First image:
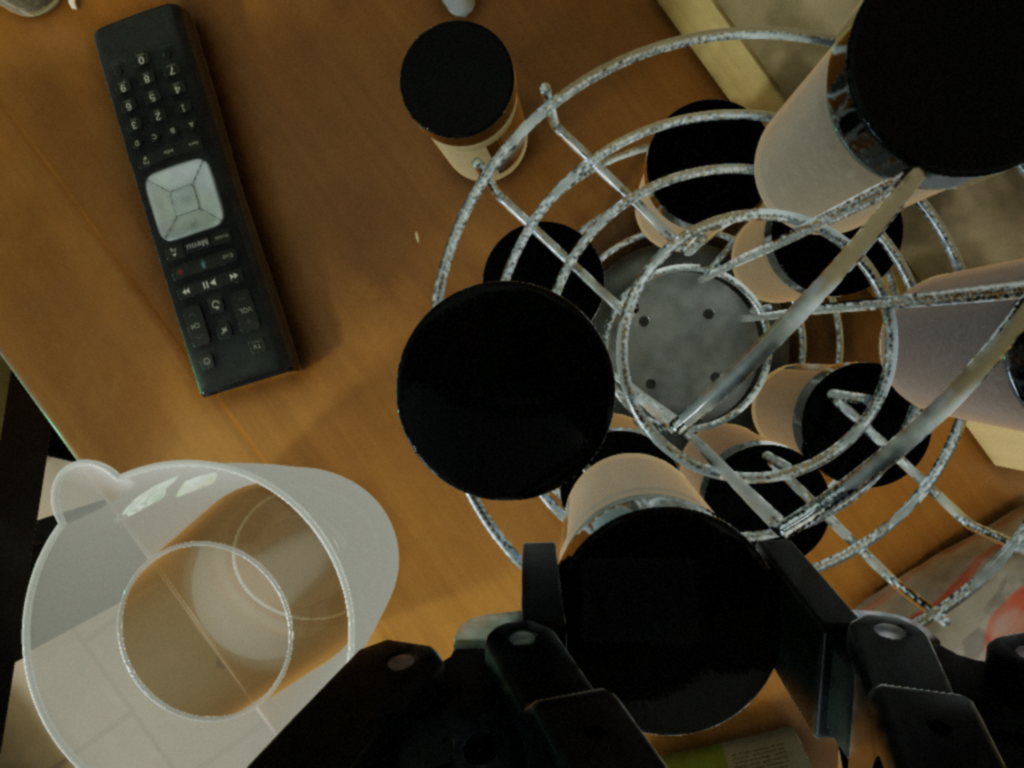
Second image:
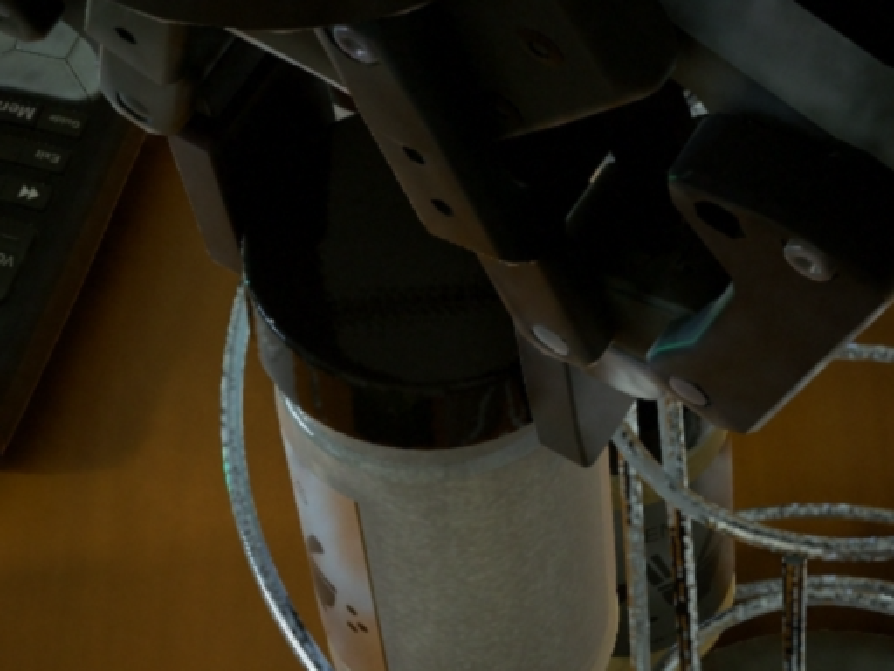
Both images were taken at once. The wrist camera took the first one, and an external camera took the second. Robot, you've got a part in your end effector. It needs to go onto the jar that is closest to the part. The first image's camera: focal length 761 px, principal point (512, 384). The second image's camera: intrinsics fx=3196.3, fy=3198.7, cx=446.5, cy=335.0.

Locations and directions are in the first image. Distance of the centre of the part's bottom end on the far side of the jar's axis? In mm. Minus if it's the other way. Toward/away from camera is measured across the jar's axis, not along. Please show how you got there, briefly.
The first image: leading end at (657, 603), jar at (652, 589)
The second image: leading end at (427, 301), jar at (432, 336)
Let g be the gap along the axis, d the offset away from the first image's camera, and s the offset to the right in the first image
s ≈ 0.2 mm
In the first image it looks 3.0 mm out along the axis: 0.32 g + 0.95 d = 3.0
In the second image it looks 4.4 mm out along the axis: 0.59 g - 0.73 d - 0.35 s = 4.4
Solving: g = 8.1 mm, d = 0.4 mm
Final answer: 0.4
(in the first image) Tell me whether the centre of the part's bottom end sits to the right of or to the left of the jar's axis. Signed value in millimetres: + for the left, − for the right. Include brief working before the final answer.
Leading end at (657, 603), jar at (652, 589)
Gap along the axis ≈ 8.3 mm
Pushed straight on, it lands at (654, 591)
Its miss has a component of 0.9 px to the right
Scale that way ≈ 4.52 px/mm
Offset = 0.9 / 4.52 = 0.2 mm
Final answer: -0.2
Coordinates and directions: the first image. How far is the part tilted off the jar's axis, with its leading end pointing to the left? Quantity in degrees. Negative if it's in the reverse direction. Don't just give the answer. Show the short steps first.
Leading end at (657, 603)
10 mm back along its center line: (665, 618)
If it were straight, that would be at (662, 620)
The difference has a component of 3.5 px to the right
At about 5.07 px/mm, that's 3.5 / 5.07 = 0.7 mm
Its back end leans asin(0.7 / 10) = 4° that way, so its leading end points to the left
Final answer: 4
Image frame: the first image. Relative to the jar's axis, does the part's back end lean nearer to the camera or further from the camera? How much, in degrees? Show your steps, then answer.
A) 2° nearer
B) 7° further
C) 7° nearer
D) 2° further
Leading end at (657, 603)
10 mm back along its center line: (665, 618)
If it were straight, that would be at (662, 620)
The difference has a component of 1.4 px nearer to the camera
At about 5.0 px/mm, that's 1.4 / 5.0 = 0.3 mm
Its back end leans asin(0.3 / 10) = 2° that way, so its leading end points further from the camera
Final answer: A
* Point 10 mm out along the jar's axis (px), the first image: (657, 604)
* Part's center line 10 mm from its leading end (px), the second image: (426, 252)
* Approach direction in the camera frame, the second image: [0.08, 0.58, 0.81]
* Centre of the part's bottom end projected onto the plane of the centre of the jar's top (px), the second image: (433, 339)
